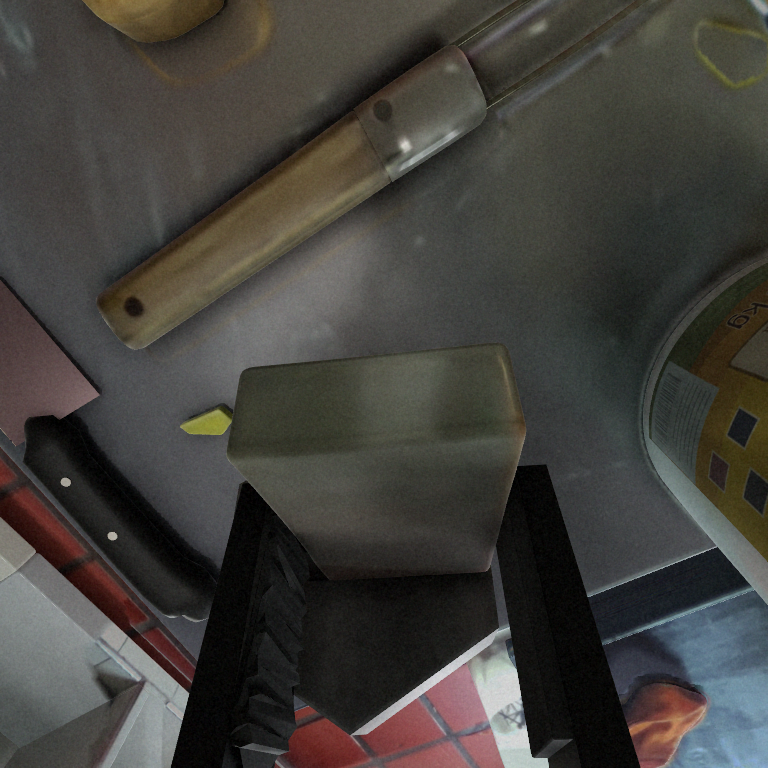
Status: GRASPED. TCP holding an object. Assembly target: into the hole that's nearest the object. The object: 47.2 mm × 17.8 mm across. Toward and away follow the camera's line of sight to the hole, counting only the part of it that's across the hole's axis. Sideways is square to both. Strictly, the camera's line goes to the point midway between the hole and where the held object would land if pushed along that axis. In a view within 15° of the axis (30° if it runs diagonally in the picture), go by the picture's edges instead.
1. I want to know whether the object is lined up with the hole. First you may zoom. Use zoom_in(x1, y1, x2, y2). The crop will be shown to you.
zoom_in(240, 250, 690, 700)
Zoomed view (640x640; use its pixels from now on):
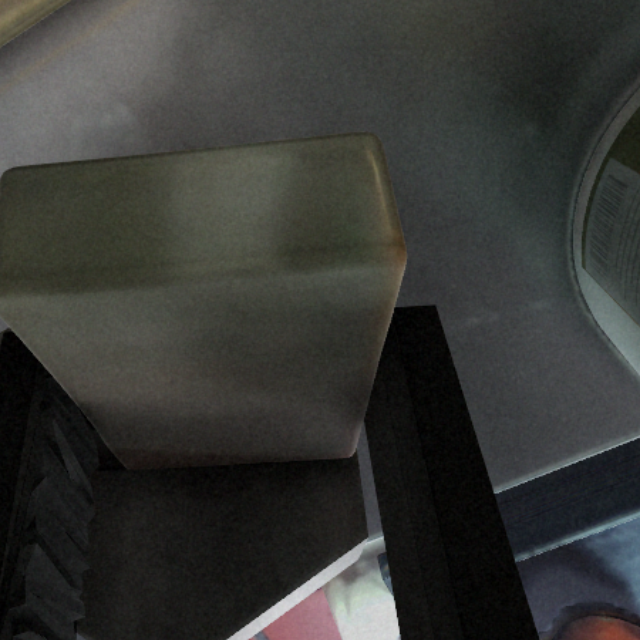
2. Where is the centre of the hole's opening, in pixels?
[162, 422]
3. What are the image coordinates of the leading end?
[234, 421]
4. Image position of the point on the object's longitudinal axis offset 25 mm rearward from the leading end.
[224, 381]
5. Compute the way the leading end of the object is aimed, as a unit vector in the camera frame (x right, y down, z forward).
[0.11, 0.56, 0.82]
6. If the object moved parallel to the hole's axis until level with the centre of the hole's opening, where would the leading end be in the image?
[235, 423]
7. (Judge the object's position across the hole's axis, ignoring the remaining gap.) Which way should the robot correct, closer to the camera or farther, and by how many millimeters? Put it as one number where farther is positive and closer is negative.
+6.3 mm
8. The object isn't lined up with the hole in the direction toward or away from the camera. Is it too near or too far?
Too near
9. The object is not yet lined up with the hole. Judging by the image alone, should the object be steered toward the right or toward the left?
Toward the left
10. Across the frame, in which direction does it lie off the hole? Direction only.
right
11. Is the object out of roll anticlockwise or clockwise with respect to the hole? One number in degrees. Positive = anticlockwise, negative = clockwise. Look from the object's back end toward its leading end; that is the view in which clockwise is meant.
+1
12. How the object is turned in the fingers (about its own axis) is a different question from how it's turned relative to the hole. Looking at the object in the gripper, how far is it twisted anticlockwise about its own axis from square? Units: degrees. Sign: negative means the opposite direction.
0
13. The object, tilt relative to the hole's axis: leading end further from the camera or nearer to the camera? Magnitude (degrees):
1° further
